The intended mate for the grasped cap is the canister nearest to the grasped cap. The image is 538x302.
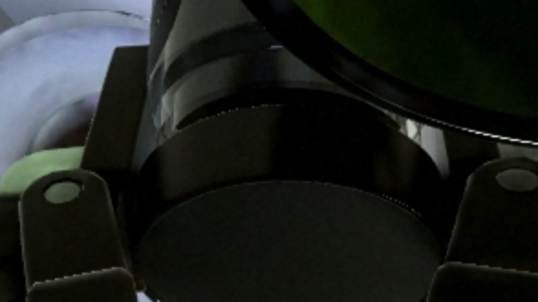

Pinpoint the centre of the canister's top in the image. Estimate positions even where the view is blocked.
(287, 122)
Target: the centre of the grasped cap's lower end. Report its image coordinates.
(288, 200)
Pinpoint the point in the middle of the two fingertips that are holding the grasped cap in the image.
(290, 89)
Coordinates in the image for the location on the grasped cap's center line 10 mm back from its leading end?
(288, 259)
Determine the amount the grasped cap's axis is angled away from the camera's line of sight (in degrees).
55
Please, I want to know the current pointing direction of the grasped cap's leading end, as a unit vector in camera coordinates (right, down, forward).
[0.05, -0.77, 0.63]
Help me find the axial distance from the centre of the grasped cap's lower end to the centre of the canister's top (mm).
13
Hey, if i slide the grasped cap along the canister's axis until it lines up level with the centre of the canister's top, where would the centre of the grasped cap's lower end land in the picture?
(288, 124)
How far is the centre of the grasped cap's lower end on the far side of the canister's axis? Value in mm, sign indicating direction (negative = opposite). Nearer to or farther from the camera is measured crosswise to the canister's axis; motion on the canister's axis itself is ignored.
0
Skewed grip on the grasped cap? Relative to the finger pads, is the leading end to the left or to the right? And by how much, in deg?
0°
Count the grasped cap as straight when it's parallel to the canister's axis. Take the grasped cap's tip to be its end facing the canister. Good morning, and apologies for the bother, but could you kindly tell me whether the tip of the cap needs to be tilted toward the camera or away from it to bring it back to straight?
Toward
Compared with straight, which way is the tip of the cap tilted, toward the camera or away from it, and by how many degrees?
Away from the camera, 7°
